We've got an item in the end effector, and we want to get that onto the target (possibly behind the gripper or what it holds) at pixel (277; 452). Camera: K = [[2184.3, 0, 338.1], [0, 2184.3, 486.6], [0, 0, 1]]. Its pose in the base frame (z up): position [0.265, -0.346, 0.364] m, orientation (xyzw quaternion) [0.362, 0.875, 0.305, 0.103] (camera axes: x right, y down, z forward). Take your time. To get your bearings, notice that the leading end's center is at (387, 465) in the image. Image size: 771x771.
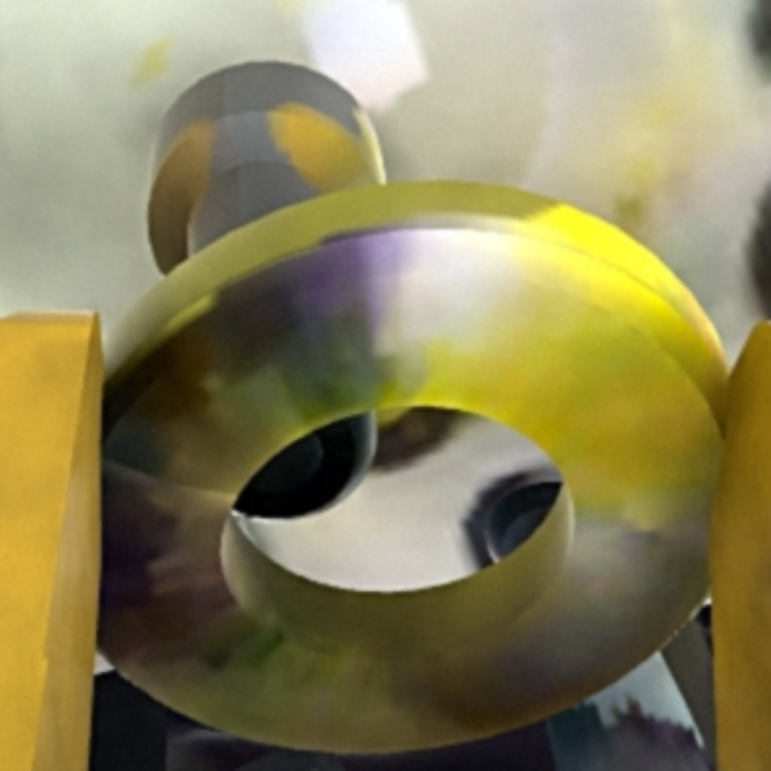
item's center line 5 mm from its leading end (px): (392, 531)
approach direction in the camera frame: [-0.04, -0.61, 0.79]
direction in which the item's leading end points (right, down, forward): [-0.03, -0.68, 0.74]
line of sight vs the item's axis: 42 deg
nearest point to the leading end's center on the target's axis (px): (278, 499)
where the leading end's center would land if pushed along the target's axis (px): (383, 419)
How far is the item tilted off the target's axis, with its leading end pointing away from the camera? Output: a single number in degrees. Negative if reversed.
-5
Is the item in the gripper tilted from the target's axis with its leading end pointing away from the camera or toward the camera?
toward
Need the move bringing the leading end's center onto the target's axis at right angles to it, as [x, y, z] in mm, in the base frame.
[5.5, -2.5, 0.0]
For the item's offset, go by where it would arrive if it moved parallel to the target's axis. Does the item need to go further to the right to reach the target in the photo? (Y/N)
N
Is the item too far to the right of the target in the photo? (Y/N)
Y
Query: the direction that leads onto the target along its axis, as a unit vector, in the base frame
[0.00, 0.00, -1.00]
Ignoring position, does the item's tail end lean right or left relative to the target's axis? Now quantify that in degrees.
left, 1 deg
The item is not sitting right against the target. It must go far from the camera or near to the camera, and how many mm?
Far from the camera, by 2 mm.
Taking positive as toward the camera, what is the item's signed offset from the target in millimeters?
+2 mm
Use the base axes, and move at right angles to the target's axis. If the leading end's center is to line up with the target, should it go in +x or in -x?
+x
